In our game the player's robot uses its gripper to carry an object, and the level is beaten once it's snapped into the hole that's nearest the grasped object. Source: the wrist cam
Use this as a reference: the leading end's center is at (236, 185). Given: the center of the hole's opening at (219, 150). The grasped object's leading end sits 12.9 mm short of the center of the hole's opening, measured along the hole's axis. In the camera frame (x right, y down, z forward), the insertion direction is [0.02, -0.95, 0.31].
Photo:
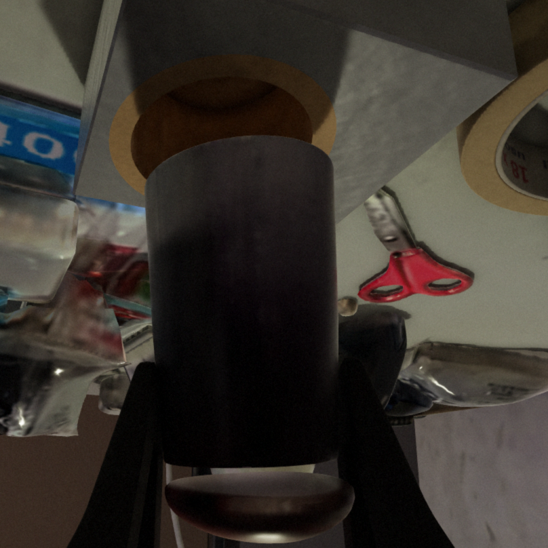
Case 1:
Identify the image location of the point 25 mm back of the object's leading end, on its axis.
(241, 297)

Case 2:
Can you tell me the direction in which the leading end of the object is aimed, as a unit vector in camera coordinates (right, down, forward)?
[-0.04, -0.99, 0.16]

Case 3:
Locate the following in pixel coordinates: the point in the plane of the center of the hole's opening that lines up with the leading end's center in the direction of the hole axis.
(237, 135)

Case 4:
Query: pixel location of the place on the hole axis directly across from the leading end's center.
(218, 198)

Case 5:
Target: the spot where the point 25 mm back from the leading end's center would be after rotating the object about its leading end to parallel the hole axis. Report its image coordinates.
(234, 292)

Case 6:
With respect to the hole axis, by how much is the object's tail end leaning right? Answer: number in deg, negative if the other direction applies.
3

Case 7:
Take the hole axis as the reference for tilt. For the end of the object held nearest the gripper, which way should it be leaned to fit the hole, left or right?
left

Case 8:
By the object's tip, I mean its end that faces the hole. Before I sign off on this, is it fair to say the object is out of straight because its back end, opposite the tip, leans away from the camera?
Yes

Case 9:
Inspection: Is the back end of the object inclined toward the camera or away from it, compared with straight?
The back end is inclined 9° away from the camera.

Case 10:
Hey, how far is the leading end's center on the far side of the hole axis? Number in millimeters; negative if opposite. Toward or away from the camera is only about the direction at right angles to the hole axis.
-6

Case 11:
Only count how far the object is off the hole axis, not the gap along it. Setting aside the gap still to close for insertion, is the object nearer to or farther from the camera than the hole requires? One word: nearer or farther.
nearer

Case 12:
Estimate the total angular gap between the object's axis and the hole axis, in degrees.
9 degrees
